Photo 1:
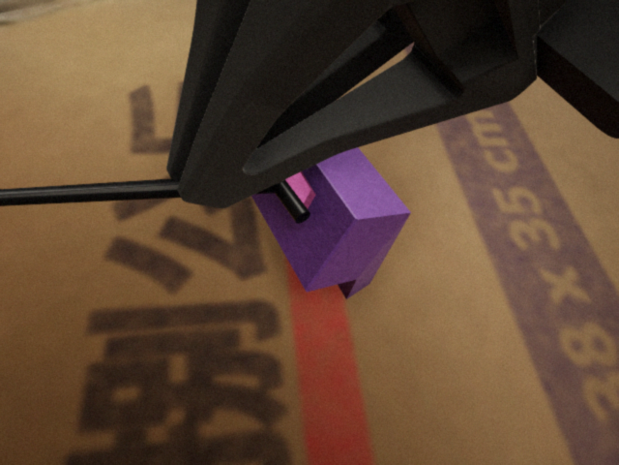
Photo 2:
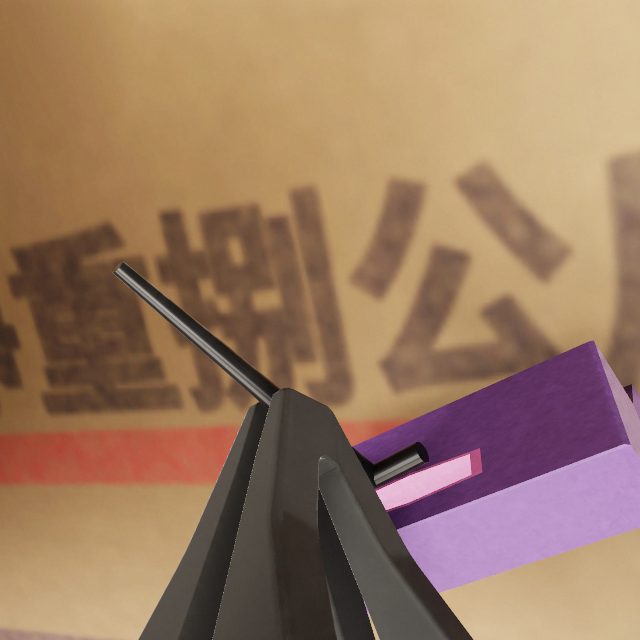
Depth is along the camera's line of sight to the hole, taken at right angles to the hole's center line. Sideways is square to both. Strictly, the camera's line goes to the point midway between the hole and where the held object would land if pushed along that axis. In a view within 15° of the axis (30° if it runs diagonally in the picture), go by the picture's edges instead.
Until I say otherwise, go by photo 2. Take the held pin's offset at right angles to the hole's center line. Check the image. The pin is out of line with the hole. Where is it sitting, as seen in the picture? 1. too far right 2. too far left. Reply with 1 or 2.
2
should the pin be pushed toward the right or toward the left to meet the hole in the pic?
toward the right
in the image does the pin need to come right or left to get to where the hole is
right
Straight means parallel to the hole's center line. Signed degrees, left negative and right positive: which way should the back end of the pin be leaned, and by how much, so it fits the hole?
+7°
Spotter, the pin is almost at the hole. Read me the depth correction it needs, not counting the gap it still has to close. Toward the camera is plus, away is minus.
+4.7 mm
